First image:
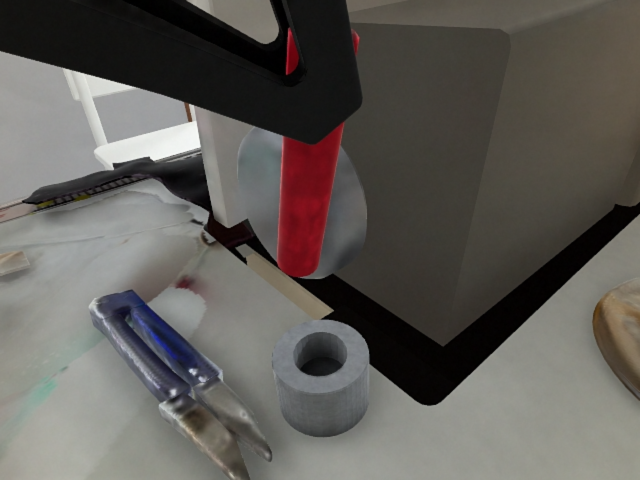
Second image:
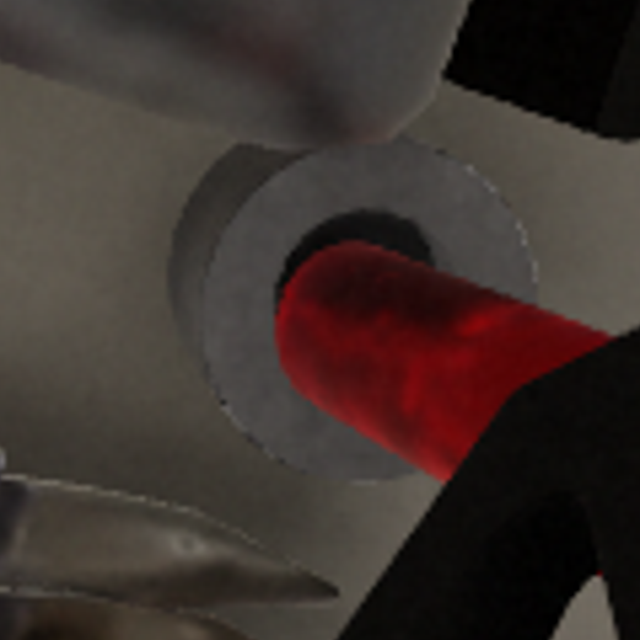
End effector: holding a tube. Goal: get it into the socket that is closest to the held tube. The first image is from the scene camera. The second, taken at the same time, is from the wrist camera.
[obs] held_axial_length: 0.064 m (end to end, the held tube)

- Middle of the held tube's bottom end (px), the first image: (297, 261)
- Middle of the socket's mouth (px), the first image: (320, 352)
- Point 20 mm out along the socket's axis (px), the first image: (315, 304)
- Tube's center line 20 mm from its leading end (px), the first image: (303, 204)
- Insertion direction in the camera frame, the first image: [0.06, 0.84, 0.54]
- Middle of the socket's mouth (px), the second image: (372, 311)
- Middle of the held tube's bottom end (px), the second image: (349, 327)
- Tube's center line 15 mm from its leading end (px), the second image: (430, 362)
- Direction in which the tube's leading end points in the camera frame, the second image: [-0.41, 0.02, 0.91]
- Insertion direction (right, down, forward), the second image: [-0.23, 0.00, 0.97]
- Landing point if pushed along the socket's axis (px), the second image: (282, 261)
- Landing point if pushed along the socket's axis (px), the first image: (306, 335)

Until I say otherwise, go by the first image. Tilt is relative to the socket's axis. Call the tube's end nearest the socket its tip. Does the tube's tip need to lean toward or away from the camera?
It needs to lean toward the camera.

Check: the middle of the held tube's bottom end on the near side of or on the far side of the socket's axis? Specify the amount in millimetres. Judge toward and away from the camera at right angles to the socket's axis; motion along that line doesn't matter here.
Far side, 8 mm

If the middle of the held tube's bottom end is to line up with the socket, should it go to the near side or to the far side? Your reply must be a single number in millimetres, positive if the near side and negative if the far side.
8

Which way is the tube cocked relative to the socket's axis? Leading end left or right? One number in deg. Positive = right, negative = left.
-9
